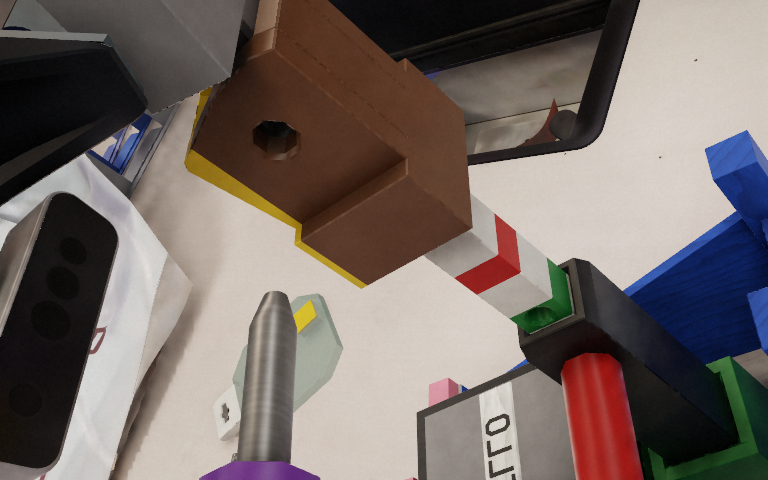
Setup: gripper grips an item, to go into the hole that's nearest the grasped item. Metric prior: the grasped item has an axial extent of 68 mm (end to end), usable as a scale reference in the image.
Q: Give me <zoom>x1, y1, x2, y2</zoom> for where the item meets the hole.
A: <zoom>90, 10, 560, 480</zoom>
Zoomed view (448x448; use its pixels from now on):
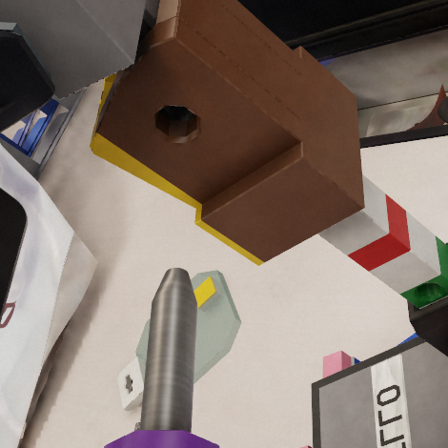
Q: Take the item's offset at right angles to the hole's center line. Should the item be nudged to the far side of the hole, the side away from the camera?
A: No
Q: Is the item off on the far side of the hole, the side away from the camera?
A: Yes
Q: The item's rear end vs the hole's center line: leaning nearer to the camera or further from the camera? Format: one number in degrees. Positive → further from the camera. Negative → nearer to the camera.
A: 0
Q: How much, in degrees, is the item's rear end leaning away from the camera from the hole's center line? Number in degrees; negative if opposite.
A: 0
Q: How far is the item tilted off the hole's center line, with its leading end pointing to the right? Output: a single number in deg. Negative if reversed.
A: -1
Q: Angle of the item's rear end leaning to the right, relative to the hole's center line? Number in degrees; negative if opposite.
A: 1
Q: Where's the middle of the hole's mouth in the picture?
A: (175, 124)
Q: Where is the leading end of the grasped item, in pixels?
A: (177, 273)
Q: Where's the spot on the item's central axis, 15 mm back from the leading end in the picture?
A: (170, 356)
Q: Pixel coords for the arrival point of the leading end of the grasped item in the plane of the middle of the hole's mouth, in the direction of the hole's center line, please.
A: (191, 139)
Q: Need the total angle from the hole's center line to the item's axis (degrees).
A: 1°
